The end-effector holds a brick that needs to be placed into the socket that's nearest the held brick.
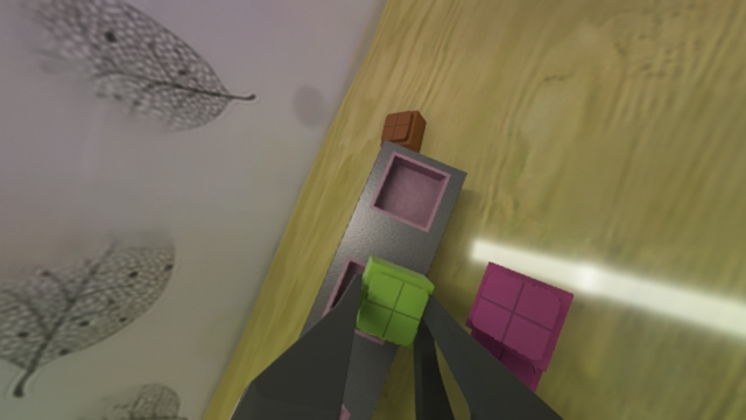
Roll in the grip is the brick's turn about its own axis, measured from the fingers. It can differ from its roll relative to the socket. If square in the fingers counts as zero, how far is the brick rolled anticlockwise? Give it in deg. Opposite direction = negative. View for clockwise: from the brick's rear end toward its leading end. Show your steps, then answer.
Across its leading end, its midline runs from (360, 281) to (413, 302)
Square in the fingers, that would run from (358, 286) to (415, 298)
So it's rolled about 9° clockwise
So: -9

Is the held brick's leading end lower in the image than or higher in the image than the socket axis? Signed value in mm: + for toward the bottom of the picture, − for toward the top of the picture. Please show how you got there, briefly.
Leading end at (387, 292), socket at (365, 299)
Gap along the axis ≈ 12.0 mm
Pushed straight in, it lands at (385, 287)
Its miss has a component of 12.2 px toward the top of the picture
Scale that way ≈ 1.73 px/mm
Offset = 12.2 / 1.73 = 7.1 mm
So: -7.1

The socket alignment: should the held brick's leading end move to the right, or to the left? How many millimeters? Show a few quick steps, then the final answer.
Leading end at (387, 292), socket at (365, 299)
Gap along the axis ≈ 12.0 mm
Pushed straight in, it lands at (385, 287)
Its miss has a component of 20.8 px to the right
Scale that way ≈ 1.68 px/mm
Offset = 20.8 / 1.68 = 12.4 mm
So: 12.4 mm left

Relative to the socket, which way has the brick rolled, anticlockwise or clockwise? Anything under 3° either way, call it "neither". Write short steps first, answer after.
Across its leading end, its midline runs from (360, 281) to (413, 302)
Matched to the socket, that would run from (360, 281) to (413, 303)
So it's rolled about 2° anticlockwise
So: neither

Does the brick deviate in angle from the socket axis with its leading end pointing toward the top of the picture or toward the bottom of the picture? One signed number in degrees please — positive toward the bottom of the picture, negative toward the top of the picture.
-6

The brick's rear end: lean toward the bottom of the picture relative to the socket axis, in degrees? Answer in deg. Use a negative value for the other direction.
6

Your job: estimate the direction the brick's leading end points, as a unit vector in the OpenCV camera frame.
[-0.05, 0.01, 1.00]

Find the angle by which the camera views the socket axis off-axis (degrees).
14
